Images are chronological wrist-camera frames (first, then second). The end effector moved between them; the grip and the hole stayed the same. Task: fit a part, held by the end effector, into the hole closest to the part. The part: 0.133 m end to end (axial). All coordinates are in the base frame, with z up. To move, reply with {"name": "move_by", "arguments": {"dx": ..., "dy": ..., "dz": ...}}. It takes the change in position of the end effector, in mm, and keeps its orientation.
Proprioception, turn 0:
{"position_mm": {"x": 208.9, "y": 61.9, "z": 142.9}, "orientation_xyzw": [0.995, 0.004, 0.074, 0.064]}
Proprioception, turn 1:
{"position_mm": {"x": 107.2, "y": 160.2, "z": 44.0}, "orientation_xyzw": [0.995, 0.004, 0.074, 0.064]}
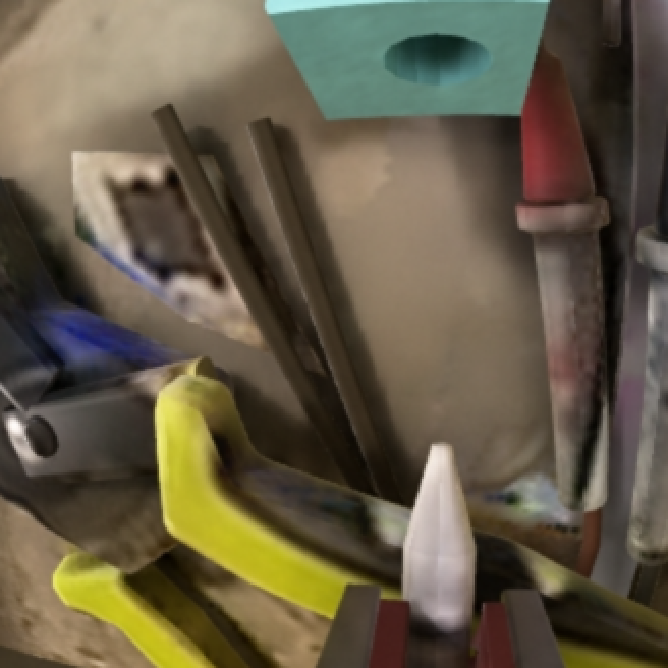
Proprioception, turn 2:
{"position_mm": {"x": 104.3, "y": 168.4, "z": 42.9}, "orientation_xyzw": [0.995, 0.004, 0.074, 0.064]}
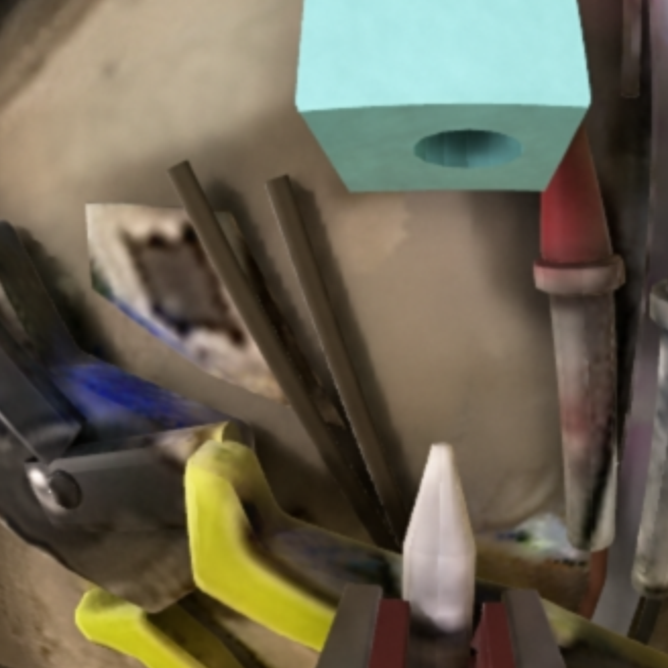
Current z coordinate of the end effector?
42.9
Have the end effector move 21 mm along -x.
{"name": "move_by", "arguments": {"dx": -21.0, "dy": 0.0, "dz": 0.0}}
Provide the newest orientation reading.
[0.995, 0.004, 0.074, 0.064]
